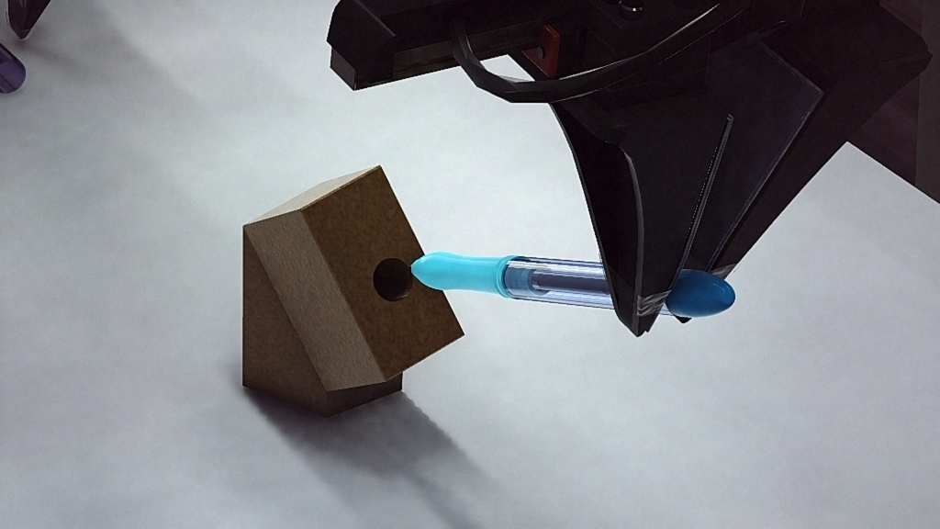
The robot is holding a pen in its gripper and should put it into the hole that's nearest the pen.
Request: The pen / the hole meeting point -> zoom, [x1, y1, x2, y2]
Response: [320, 200, 470, 350]
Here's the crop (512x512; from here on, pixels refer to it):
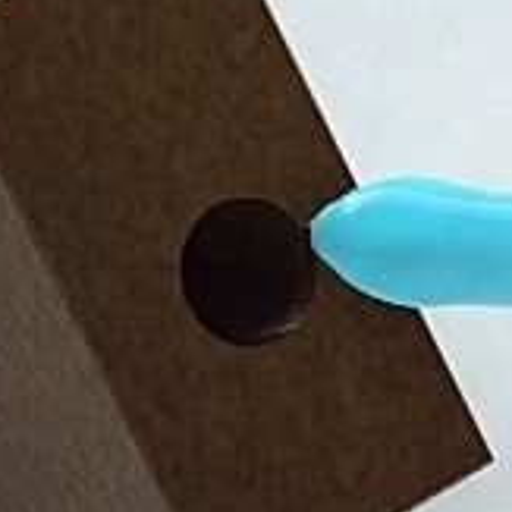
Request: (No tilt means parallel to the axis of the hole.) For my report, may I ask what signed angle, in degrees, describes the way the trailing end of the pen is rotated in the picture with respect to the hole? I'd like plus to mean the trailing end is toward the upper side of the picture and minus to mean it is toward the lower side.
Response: -9°
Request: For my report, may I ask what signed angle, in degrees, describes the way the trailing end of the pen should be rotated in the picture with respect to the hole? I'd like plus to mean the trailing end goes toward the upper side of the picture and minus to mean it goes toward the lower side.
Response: +9°
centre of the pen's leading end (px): (301, 230)
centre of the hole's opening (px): (248, 272)
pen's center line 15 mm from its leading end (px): (400, 239)
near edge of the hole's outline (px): (182, 287)
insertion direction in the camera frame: [-0.46, 0.10, 0.88]
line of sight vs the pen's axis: 29°
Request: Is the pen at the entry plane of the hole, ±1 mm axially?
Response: no
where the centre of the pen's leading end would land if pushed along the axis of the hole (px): (237, 245)
